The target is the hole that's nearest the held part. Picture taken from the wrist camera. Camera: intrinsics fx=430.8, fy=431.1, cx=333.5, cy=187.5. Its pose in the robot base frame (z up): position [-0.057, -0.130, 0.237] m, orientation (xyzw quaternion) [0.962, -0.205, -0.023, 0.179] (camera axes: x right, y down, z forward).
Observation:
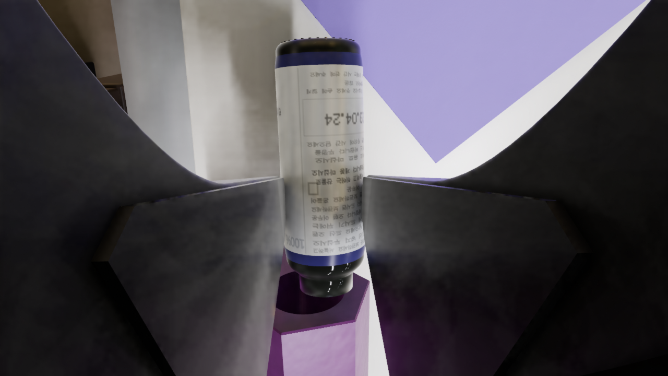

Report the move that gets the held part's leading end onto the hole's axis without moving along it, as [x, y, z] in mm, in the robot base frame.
[-6.2, 2.6, -12.3]

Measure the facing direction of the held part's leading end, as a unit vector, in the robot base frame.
[-0.37, -0.91, 0.17]

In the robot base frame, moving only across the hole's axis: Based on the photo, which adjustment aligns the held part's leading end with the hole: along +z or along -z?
-z

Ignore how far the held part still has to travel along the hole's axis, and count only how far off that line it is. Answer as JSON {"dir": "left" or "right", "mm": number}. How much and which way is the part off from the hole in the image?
{"dir": "right", "mm": 6}

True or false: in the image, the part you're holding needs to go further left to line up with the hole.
True

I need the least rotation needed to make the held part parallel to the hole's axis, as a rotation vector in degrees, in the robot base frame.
[9, -4, -1]

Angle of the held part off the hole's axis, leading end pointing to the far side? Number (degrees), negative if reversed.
-10

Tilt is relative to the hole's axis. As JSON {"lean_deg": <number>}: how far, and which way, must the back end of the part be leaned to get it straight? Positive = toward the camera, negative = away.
{"lean_deg": 10}

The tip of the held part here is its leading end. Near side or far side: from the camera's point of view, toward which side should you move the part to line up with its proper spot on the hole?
Far side

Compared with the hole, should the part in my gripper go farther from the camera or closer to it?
It should go farther from the camera.

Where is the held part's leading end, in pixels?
(326, 285)

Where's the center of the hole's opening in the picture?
(306, 290)

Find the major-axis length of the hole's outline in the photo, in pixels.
77 px

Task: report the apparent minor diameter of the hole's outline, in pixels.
44 px

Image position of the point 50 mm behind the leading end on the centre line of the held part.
(320, 118)

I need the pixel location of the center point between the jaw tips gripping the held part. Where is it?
(319, 190)

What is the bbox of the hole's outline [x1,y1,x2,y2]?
[267, 269, 344, 314]

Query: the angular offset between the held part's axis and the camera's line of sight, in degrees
66 degrees

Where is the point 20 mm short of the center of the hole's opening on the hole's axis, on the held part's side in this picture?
(304, 237)

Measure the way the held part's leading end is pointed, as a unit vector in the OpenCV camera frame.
[0.03, 0.98, 0.19]

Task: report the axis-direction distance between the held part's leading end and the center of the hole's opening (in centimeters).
1.0 cm

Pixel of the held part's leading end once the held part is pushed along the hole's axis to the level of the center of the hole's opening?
(327, 312)

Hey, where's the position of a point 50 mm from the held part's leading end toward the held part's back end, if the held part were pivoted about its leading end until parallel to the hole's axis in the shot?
(322, 122)
